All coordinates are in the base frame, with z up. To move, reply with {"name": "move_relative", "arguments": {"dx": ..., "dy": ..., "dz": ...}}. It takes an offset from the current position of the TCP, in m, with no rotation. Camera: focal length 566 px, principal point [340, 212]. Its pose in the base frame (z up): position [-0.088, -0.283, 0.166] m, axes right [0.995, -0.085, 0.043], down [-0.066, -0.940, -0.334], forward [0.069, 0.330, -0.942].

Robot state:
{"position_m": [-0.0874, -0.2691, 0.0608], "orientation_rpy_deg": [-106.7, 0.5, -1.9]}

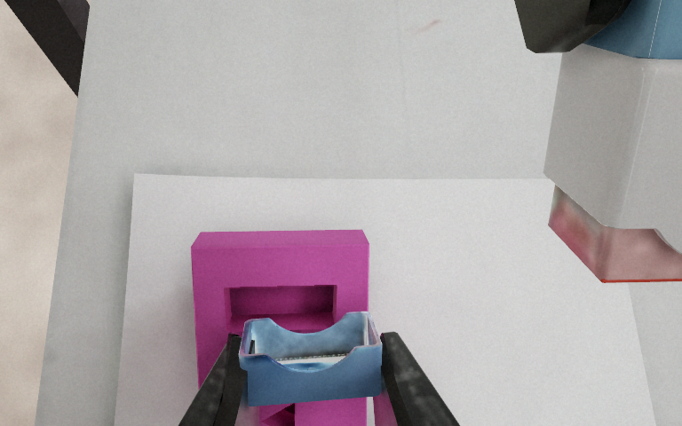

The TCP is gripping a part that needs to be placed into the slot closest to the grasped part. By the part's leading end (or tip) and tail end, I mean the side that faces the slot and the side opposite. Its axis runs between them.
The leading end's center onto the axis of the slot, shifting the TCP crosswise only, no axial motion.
{"name": "move_relative", "arguments": {"dx": -0.0057, "dy": -0.0004, "dz": -0.0002}}
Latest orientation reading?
[-106.7, 0.5, -1.9]
